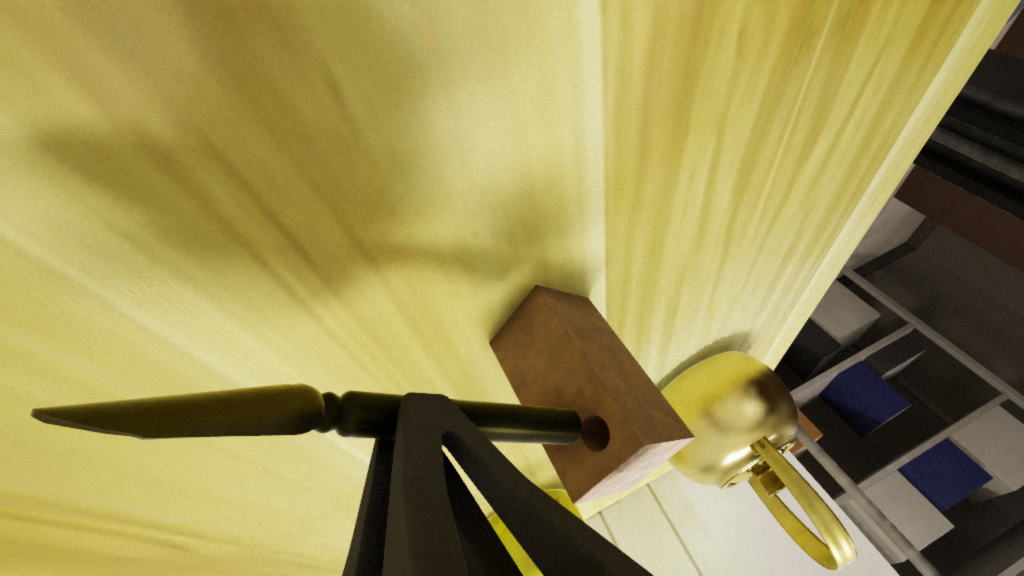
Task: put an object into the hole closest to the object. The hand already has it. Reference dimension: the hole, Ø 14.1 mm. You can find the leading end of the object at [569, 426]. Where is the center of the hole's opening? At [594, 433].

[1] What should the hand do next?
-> Swing the object's rear end 4° down in the image, pivoting on its leading end. Move the object 3.5 mm down in the image and 3.7 mm closer to the camera. Then guide it straight in.

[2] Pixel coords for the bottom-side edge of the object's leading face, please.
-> [570, 444]

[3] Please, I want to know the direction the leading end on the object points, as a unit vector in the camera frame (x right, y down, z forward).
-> [0.72, 0.23, 0.66]

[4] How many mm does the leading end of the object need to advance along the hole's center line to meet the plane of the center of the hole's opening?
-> 11.3 mm

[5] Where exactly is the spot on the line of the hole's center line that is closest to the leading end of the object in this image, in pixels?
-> [577, 435]

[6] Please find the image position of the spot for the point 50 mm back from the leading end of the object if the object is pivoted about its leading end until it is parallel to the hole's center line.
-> [471, 434]

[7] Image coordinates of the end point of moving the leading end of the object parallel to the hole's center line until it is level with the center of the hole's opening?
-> [586, 425]
